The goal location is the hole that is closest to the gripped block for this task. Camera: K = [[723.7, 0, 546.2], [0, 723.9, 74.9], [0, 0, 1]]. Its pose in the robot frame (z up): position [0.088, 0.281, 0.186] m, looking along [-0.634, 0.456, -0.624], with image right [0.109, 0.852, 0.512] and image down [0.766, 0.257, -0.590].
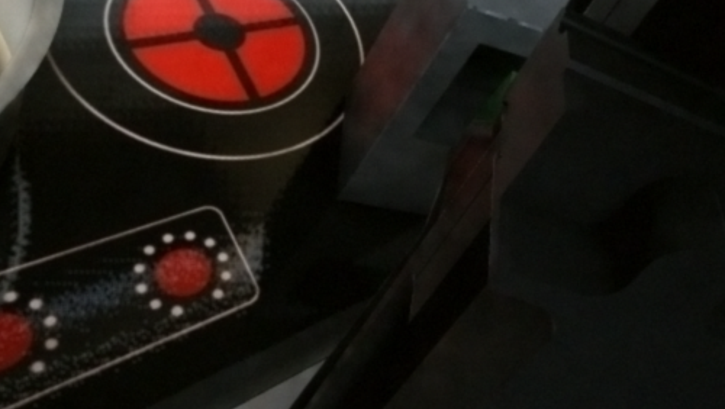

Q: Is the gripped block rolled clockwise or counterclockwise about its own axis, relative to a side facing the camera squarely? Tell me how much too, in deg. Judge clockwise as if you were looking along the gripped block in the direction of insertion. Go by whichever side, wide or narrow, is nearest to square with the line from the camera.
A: 22° clockwise

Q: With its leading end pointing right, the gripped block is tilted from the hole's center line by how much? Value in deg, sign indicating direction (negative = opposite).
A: 11

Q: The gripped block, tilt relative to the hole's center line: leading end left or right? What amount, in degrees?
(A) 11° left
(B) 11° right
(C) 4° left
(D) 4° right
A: B

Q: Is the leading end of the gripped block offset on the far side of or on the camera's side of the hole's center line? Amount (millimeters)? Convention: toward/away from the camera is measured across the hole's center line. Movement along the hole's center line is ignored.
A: 2.7 mm to the far side

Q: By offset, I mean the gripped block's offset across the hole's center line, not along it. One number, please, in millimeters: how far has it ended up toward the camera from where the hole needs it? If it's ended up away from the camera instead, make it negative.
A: -2.7 mm

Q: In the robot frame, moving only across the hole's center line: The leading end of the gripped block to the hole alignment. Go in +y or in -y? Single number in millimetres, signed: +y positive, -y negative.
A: -7.9

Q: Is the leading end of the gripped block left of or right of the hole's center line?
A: right

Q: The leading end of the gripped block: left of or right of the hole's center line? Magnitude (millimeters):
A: 7.6 mm right

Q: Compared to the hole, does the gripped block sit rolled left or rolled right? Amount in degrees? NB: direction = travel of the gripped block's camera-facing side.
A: 3° left

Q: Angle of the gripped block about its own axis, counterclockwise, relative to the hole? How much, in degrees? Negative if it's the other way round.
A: 3

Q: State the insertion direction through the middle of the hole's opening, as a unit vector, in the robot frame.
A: [-1.00, 0.00, 0.00]

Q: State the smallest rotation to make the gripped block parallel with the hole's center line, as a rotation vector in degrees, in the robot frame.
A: [0, -5, 10]
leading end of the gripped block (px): [525, 132]
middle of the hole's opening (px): [492, 106]
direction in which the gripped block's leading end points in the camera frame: [0.09, -0.76, 0.65]
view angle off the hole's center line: 53°
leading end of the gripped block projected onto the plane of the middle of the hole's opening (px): [523, 110]
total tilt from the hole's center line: 11°
